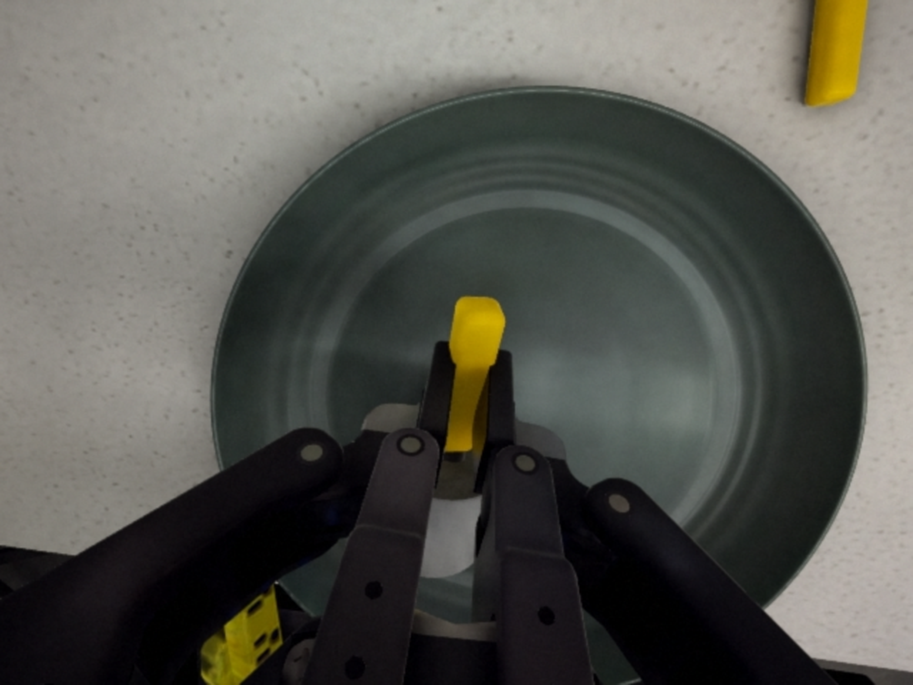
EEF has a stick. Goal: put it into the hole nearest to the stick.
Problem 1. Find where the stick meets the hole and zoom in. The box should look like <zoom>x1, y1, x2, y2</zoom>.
<zoom>290, 310, 530, 550</zoom>
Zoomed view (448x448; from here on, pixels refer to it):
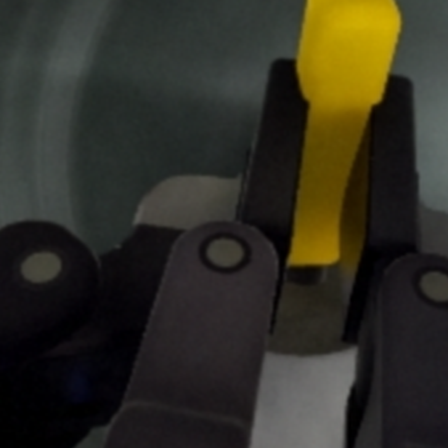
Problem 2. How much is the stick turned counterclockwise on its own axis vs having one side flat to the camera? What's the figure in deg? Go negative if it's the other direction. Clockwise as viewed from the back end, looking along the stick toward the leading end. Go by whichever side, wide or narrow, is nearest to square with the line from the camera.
+18
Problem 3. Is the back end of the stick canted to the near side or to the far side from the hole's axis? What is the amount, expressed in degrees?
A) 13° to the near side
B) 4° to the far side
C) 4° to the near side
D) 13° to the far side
C
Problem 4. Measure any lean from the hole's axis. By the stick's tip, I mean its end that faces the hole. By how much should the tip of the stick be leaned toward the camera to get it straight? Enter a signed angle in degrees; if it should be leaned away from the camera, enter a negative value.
4°
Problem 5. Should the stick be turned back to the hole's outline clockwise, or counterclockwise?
clockwise
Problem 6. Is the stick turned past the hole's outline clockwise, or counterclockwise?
counterclockwise
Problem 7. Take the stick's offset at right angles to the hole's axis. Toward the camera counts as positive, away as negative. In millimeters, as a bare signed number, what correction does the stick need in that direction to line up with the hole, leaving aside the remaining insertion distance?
-5
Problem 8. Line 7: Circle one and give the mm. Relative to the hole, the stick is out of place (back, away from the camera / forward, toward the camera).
Forward, toward the camera, 5 mm
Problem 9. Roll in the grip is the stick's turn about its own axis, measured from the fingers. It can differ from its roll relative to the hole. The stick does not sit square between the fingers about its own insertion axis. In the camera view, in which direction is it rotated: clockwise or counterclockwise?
Counterclockwise
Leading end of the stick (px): (304, 244)
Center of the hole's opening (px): (291, 254)
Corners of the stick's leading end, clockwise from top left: (269, 221), (329, 220), (340, 269), (276, 271)
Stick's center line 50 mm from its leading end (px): (354, 7)
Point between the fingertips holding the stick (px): (334, 115)
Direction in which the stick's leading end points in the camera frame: [-0.15, 0.80, 0.58]
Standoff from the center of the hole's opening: 8 mm
